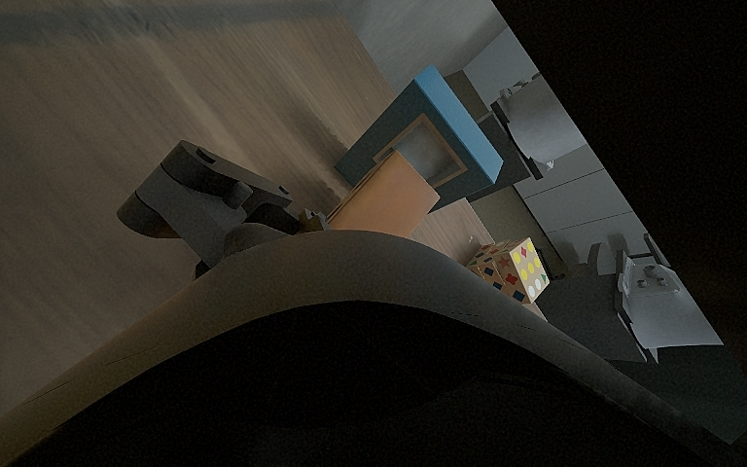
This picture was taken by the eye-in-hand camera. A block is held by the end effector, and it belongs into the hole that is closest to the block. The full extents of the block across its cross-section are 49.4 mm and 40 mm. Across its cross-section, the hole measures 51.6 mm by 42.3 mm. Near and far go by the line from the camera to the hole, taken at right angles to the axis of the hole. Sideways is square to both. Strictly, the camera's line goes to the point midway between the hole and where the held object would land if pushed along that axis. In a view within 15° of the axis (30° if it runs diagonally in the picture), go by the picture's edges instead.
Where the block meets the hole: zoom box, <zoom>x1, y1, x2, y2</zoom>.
<zoom>300, 80, 510, 290</zoom>
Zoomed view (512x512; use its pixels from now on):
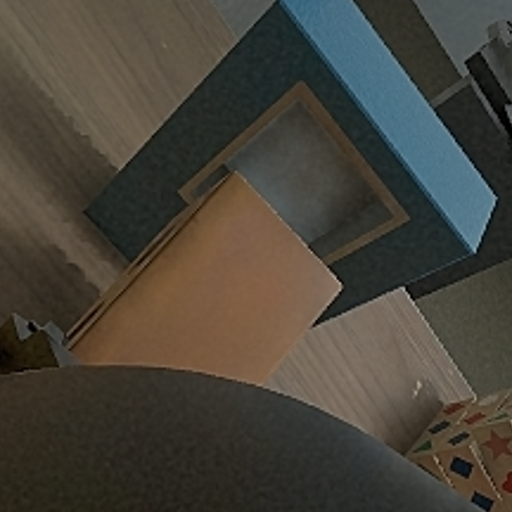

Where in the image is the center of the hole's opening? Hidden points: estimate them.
(283, 204)

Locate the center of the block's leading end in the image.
(251, 247)

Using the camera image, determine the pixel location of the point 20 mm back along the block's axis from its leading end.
(206, 298)

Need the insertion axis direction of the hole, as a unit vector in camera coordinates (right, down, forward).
[0.49, -0.66, 0.57]

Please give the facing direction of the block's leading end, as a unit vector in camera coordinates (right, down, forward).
[0.64, -0.74, 0.20]

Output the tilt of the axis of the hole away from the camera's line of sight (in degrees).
38

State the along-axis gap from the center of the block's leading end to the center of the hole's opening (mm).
24.1

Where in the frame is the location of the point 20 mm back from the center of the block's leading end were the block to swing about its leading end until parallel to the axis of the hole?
(219, 288)

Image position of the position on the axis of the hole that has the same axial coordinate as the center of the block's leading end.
(249, 247)

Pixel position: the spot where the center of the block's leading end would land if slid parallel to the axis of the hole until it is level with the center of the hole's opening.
(285, 203)

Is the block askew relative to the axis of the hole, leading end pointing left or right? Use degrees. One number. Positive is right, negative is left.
3

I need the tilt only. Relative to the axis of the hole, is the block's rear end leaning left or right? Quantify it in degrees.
3 degrees left

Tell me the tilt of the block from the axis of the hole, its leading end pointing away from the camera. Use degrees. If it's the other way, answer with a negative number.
-24

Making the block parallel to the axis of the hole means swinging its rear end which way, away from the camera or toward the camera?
Toward

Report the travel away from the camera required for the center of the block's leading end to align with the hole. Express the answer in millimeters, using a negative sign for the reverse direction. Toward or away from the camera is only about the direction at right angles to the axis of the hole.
0.6
